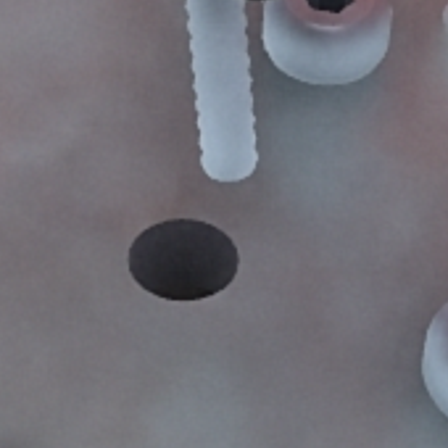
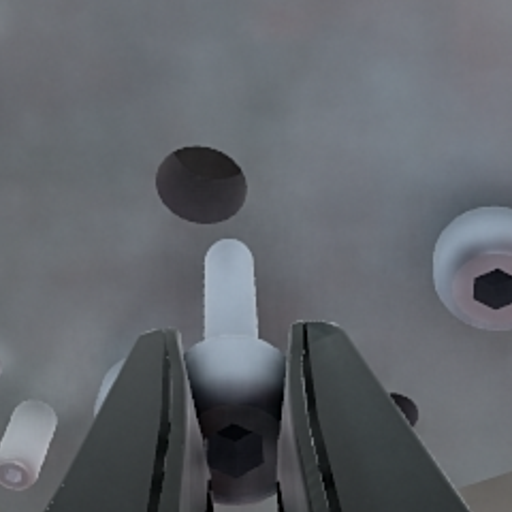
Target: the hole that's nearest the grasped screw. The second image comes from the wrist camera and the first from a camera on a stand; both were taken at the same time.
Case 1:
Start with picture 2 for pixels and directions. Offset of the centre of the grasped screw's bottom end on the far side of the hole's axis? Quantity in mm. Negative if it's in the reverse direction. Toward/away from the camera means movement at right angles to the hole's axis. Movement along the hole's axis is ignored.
1.9
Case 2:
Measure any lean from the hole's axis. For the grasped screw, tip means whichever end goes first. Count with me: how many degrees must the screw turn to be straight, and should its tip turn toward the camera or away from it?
11 degrees, toward the camera.
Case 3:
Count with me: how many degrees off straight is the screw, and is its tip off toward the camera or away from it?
11 degrees, away from the camera.
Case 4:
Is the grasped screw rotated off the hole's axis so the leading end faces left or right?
left
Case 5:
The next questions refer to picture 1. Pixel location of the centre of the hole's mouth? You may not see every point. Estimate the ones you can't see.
(183, 259)
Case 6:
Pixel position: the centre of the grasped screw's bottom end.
(230, 167)
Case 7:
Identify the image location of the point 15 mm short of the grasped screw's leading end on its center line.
(216, 17)
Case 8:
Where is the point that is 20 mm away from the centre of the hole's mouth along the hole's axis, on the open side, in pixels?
(186, 94)
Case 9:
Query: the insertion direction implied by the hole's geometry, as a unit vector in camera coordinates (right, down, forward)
[0.01, 0.69, 0.72]
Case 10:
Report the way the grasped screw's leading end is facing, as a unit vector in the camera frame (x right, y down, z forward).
[0.10, 0.82, 0.57]
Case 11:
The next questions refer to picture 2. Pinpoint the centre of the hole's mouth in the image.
(201, 185)
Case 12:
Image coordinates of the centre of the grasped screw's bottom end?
(228, 257)
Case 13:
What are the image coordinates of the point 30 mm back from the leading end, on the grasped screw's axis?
(234, 439)
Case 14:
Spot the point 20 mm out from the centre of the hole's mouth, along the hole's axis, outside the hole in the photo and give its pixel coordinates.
(166, 303)
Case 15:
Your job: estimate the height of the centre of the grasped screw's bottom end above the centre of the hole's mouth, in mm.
8.5 mm
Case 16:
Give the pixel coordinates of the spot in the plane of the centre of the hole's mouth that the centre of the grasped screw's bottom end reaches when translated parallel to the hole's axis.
(239, 210)
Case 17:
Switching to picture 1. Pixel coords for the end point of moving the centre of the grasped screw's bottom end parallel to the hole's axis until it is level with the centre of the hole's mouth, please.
(227, 233)
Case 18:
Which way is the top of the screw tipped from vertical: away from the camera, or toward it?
away
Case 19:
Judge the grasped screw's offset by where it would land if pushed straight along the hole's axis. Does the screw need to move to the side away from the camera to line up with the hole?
No
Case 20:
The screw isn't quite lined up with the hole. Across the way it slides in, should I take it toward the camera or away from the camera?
toward
